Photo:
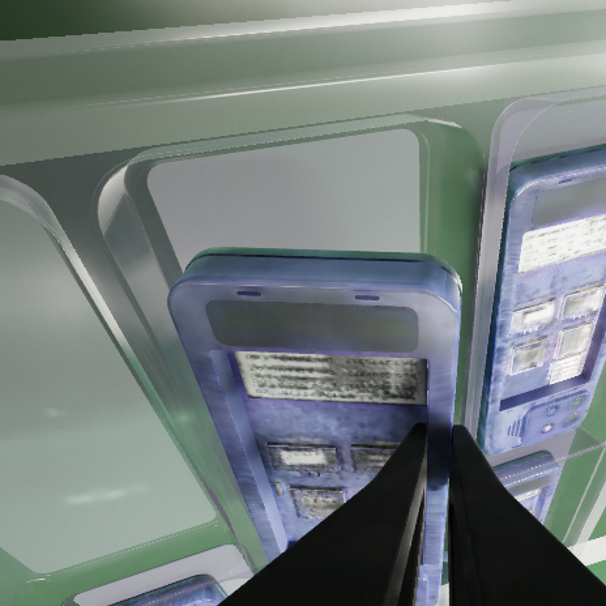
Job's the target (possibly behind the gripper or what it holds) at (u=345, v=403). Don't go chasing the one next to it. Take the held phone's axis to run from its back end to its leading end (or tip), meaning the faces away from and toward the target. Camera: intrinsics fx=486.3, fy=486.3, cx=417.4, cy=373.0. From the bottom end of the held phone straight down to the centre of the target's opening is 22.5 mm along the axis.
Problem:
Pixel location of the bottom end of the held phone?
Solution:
(362, 459)

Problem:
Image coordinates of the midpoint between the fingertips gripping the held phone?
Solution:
(439, 444)

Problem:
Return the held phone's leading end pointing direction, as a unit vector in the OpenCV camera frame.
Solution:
[0.06, -0.66, 0.75]

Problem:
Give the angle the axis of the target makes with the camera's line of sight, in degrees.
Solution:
48.4 degrees

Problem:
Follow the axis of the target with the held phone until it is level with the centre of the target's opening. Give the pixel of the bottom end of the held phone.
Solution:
(342, 402)

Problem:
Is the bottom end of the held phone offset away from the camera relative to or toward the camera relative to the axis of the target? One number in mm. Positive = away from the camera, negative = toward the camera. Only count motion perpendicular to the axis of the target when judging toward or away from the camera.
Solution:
-1

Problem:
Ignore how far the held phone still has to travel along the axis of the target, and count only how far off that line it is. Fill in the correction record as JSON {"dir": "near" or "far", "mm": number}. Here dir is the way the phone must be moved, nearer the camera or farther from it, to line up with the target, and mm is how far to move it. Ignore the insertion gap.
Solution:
{"dir": "far", "mm": 1}

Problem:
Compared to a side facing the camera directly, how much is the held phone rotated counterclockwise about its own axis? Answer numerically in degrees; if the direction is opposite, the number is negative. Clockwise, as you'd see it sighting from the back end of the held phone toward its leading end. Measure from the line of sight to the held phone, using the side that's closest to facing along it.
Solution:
10.5

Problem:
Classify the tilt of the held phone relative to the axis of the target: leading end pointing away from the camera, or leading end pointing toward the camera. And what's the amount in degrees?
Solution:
away, 7.3 degrees

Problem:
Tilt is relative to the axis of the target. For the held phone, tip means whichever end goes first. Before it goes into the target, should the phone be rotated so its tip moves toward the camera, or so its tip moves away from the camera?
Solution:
It should be rotated so its tip moves toward the camera.

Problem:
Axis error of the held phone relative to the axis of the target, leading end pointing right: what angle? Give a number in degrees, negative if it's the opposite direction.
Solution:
23.5

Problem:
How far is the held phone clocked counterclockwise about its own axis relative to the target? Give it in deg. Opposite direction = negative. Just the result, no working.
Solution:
-1.3

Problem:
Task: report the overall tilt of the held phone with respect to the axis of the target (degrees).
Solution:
24.5 degrees
